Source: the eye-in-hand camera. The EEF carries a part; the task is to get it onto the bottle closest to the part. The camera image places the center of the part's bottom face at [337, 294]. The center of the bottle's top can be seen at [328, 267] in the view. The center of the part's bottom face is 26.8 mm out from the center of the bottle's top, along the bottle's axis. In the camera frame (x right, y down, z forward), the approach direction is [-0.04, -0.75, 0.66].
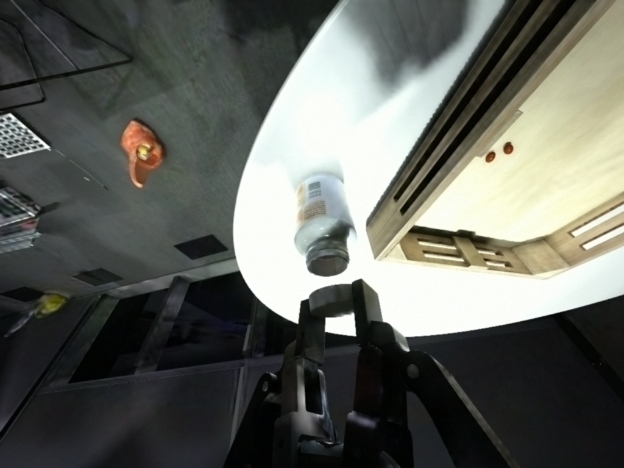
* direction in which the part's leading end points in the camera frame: [-0.09, -0.81, 0.57]
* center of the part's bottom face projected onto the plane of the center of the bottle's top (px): [333, 262]
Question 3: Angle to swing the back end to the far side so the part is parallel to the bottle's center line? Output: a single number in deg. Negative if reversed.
-6.1
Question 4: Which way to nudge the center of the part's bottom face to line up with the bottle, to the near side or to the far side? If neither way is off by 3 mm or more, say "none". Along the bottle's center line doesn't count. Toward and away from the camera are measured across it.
far side
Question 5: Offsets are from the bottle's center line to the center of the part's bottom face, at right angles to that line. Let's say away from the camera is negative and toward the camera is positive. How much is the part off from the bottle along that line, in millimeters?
+7 mm
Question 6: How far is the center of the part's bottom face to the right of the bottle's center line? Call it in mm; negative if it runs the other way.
4
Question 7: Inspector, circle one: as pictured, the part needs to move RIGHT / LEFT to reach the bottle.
Left
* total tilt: 6.4 degrees
